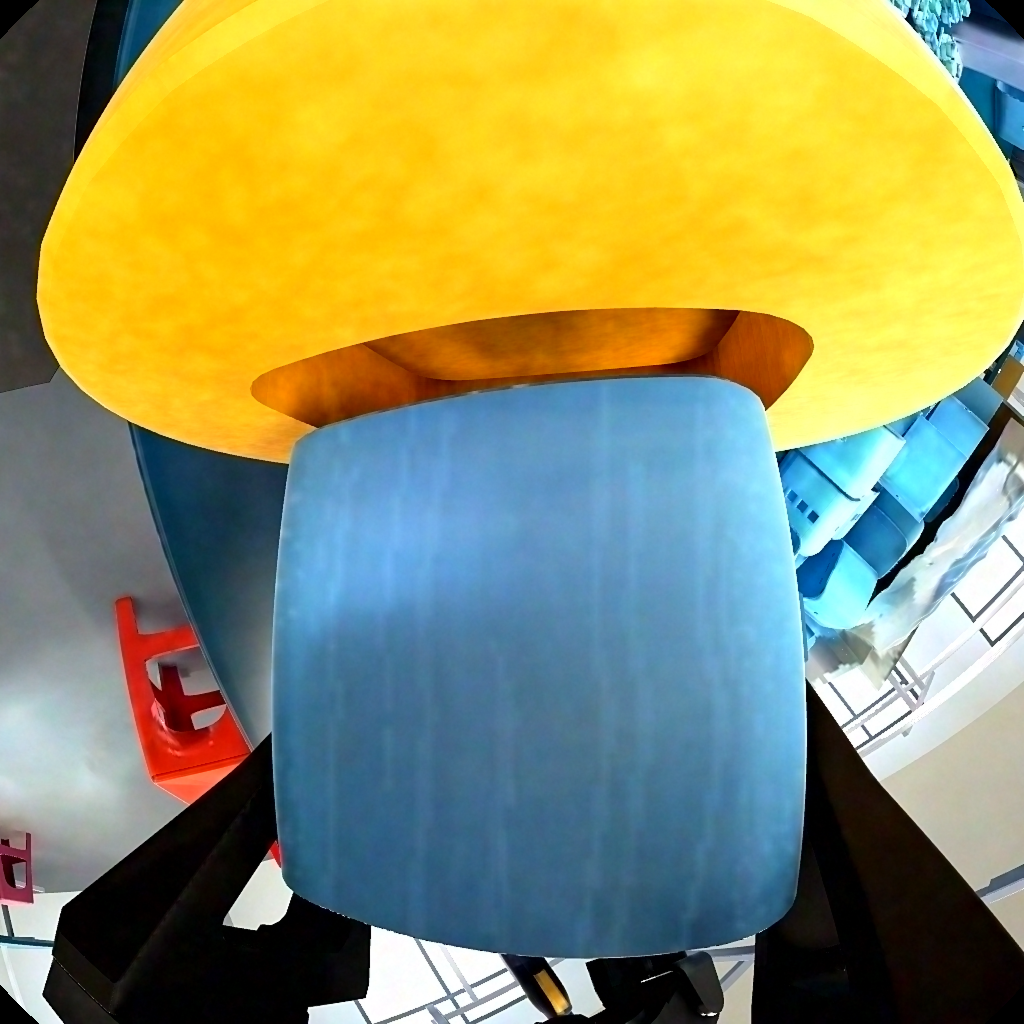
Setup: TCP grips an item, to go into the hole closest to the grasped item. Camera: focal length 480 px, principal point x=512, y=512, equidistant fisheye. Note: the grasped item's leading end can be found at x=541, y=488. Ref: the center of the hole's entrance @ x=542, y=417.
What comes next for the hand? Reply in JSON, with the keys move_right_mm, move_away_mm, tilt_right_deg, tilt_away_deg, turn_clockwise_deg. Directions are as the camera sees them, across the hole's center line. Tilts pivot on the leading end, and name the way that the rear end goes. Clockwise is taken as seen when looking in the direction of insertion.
{"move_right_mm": 0.7, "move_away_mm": -9.9, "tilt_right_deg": -1, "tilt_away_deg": 14, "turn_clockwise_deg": 0}
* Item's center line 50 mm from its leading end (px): x=549, y=766
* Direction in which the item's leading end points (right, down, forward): [-0.02, -0.95, 0.30]
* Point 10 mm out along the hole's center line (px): x=544, y=476
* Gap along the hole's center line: 10.9 mm
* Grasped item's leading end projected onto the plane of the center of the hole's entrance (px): x=539, y=430
